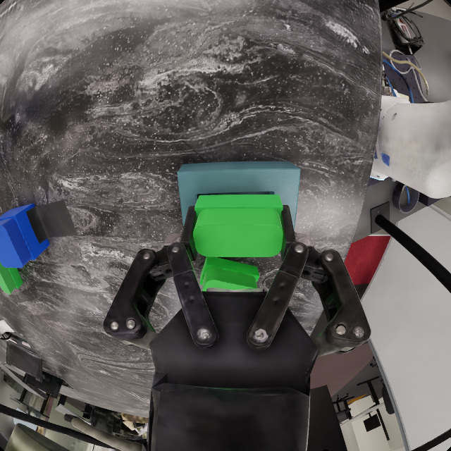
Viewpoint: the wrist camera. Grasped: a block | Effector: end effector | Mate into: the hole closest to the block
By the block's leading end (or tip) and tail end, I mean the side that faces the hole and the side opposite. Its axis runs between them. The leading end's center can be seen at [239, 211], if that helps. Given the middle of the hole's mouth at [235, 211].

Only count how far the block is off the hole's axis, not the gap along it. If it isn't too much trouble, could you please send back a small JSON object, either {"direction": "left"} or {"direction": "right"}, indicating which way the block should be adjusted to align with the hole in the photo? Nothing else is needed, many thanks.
{"direction": "left"}
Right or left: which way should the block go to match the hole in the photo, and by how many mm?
Left, 3.2 mm
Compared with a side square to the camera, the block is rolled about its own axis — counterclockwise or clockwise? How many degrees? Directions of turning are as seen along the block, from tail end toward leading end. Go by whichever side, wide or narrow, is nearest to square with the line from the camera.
counterclockwise, 3°
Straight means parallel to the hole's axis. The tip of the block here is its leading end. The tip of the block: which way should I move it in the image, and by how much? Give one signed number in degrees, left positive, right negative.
8°
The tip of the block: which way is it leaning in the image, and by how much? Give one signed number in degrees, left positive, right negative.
-8°
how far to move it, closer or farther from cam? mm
farther, 4.0 mm
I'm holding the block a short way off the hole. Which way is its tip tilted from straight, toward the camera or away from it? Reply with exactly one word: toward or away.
toward
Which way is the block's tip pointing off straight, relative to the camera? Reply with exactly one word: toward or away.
toward
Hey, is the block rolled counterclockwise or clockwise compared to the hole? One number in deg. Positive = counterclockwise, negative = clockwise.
+1
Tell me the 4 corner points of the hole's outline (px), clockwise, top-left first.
[194, 194], [274, 191], [272, 228], [198, 231]
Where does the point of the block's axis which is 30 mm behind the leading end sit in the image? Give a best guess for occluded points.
[238, 234]
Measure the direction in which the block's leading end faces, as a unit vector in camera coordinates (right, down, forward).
[0.08, -0.57, 0.82]
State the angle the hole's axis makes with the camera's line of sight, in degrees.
24°
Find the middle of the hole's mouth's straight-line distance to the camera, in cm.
18.7 cm
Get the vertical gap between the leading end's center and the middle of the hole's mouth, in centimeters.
1.09 cm
